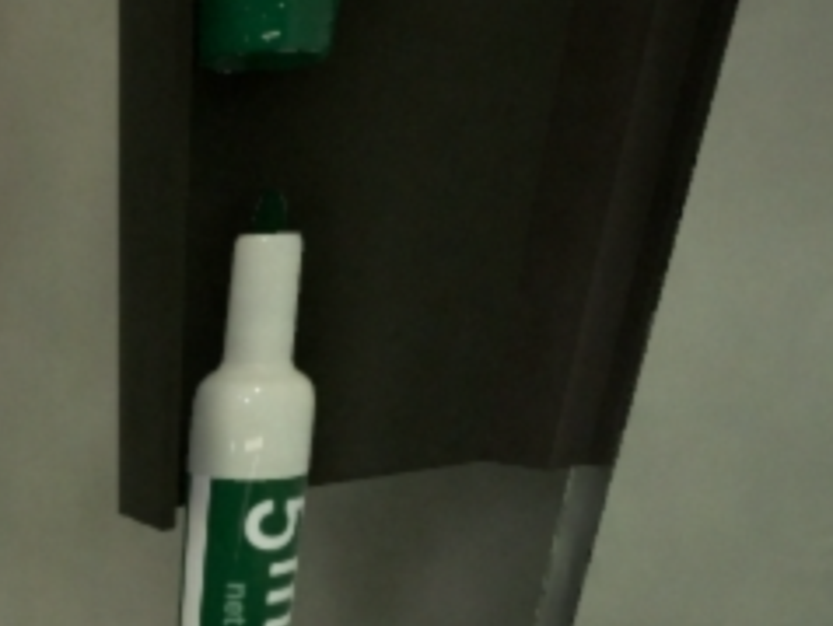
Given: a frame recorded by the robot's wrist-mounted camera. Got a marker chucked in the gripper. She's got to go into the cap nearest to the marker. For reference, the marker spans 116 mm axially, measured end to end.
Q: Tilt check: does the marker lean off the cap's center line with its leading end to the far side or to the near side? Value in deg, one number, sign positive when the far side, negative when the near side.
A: 2
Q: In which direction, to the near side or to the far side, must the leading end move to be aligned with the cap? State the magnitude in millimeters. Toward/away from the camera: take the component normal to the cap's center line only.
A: Can't tell exactly from this view: somewhere between 7.0 mm to the near side and 4.0 mm to the far side. A closer look or another angle would help.
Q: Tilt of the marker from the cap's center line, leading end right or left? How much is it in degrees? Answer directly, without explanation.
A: Left, 1 deg
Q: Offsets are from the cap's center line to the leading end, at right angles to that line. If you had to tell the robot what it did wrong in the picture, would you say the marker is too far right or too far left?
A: I'd say it's too far right.
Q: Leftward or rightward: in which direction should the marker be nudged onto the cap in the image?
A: Leftward
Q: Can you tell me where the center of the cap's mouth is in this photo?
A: (262, 61)
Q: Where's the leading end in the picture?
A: (273, 190)
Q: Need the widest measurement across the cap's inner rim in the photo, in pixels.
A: 115 px
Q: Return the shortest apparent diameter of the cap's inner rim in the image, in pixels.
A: 19 px
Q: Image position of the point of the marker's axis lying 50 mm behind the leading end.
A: (237, 569)
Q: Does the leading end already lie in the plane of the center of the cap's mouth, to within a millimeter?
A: No
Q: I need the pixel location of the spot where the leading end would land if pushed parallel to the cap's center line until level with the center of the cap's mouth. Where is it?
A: (286, 63)
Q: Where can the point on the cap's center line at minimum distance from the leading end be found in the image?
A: (250, 189)
